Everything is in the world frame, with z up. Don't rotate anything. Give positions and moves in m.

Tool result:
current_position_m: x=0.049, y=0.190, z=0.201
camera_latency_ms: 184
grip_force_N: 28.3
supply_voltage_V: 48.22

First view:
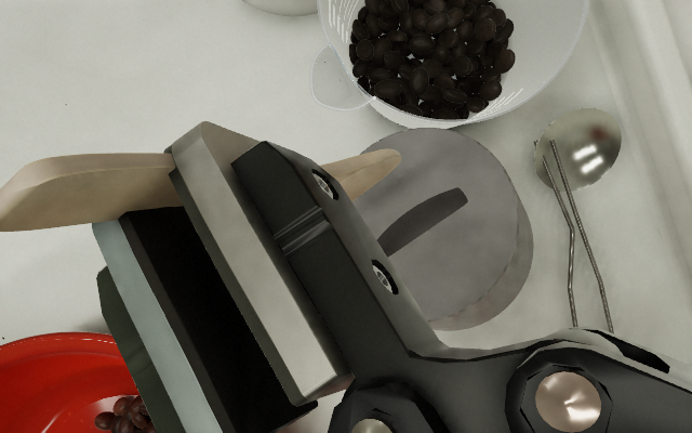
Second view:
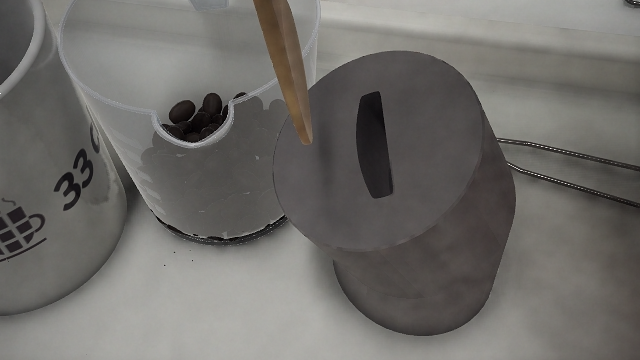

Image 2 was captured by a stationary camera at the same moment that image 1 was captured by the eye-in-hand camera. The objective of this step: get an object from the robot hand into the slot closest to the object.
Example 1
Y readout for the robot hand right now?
0.190 m
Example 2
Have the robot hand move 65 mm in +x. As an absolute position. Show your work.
Now at x=0.049, y=0.190, z=0.201
Move by x=0.065, y=0.000, z=0.000
x: 0.049 + 0.065 = 0.114
y: 0.190 + 0.000 = 0.190
z: 0.201 + 0.000 = 0.201
Answer: x=0.114, y=0.190, z=0.201
